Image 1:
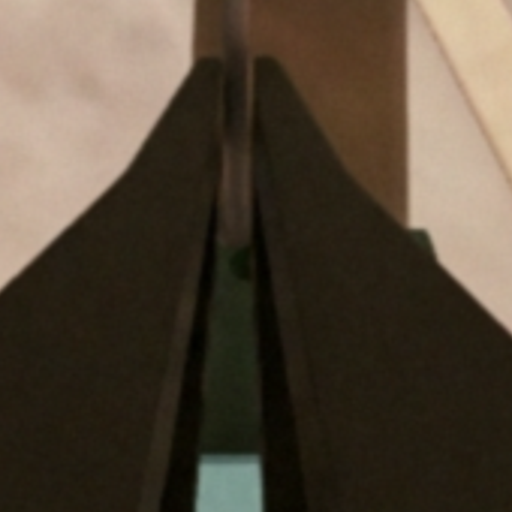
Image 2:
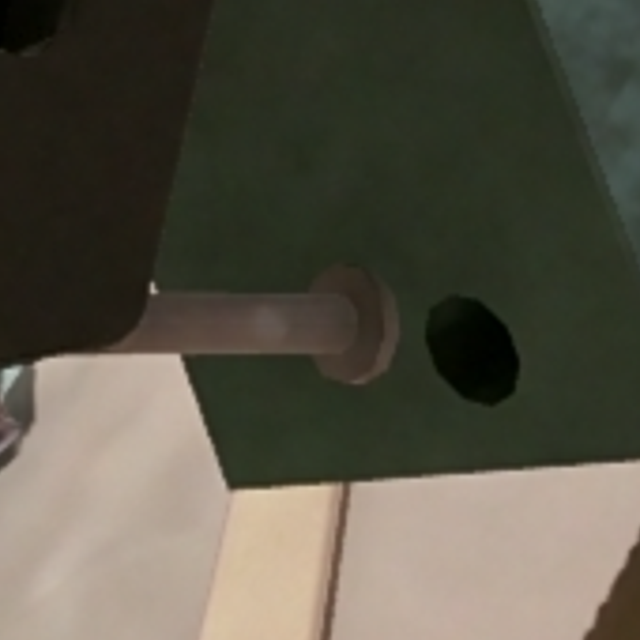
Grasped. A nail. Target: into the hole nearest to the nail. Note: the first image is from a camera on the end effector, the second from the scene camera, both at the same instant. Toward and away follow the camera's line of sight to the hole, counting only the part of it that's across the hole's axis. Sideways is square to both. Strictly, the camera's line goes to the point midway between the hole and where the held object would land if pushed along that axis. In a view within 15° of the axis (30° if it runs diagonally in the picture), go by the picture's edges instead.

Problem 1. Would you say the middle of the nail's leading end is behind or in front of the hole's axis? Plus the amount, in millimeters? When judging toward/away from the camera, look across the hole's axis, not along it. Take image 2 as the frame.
in front, 4.2 mm

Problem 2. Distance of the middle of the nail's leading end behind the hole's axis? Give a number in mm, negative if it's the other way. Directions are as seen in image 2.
-4.2

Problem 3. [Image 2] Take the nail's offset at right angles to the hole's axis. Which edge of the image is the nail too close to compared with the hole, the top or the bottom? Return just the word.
top

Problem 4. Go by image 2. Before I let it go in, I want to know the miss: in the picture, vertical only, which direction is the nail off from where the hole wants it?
Up

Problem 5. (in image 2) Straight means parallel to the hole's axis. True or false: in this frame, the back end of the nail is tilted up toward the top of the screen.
True

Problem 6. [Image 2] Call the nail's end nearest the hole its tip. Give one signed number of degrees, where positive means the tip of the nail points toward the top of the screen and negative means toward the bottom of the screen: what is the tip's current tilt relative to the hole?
-18
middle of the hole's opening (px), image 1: (252, 264)
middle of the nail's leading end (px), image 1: (235, 226)
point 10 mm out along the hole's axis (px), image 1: (253, 210)
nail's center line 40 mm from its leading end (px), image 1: (235, 37)
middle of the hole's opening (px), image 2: (471, 350)
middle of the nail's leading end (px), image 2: (356, 323)
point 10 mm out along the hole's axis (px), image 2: (371, 406)
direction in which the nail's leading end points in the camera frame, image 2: [0.81, 0.11, 0.58]
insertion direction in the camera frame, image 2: [0.75, -0.21, 0.62]
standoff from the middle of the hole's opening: 11.5 mm
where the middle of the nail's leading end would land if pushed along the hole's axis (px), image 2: (474, 262)
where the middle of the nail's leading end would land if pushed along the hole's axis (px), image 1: (234, 291)

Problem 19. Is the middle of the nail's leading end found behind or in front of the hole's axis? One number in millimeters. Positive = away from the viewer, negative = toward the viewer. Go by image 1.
-5.7
